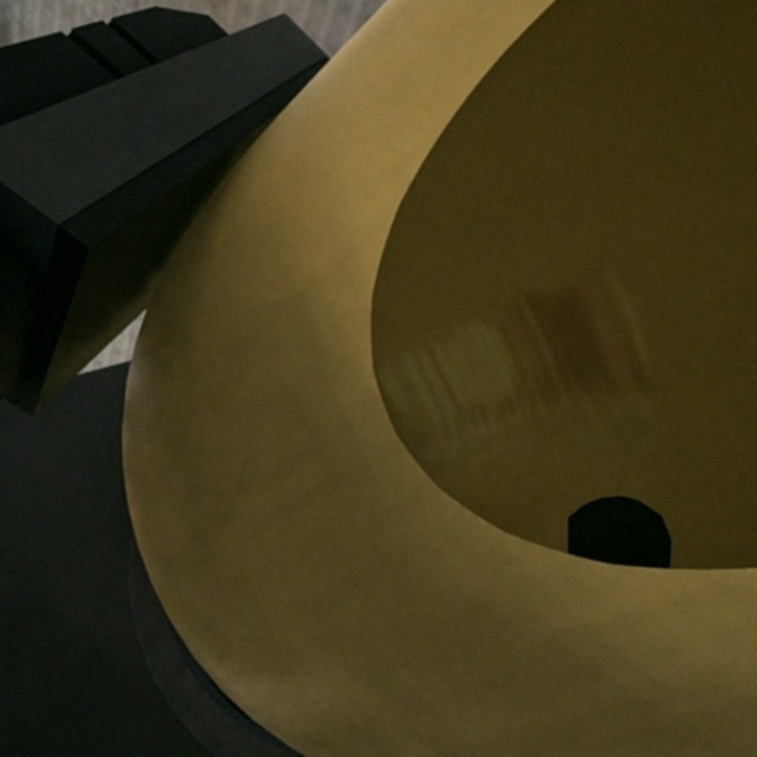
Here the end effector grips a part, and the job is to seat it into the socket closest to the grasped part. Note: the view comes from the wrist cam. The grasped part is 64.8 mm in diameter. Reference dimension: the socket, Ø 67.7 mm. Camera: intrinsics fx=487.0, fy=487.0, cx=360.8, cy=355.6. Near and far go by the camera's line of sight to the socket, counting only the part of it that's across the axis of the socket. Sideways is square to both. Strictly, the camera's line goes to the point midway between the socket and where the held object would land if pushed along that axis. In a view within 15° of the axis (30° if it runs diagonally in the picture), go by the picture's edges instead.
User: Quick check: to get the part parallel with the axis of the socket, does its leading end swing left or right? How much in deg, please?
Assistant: 14 deg right

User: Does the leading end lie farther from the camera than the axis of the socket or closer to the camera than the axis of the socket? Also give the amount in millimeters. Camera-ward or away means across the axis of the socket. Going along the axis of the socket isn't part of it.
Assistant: 2 mm farther

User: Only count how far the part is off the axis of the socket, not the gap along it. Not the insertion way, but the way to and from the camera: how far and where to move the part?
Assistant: 2 mm closer to the camera

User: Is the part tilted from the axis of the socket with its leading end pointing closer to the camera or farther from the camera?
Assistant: Farther

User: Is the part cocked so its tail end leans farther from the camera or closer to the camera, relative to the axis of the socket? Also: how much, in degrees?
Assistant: 2 deg closer

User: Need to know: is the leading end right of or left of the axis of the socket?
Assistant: Left

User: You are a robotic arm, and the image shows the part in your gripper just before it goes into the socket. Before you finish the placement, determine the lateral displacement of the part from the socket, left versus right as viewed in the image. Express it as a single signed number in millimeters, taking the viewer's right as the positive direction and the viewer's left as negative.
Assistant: -5 mm

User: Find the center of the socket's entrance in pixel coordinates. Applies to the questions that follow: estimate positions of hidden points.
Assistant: (358, 519)

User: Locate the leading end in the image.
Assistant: (345, 478)

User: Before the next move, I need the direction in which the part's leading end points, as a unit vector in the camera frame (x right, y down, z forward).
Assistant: [-0.37, 0.42, 0.83]

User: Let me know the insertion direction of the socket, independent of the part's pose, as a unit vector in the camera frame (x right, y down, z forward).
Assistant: [-0.18, 0.57, 0.80]

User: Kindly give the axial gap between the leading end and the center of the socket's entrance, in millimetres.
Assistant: 10

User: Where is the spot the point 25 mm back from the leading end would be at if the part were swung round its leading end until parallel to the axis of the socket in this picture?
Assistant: (375, 405)

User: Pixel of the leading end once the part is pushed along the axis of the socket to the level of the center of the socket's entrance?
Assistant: (336, 498)
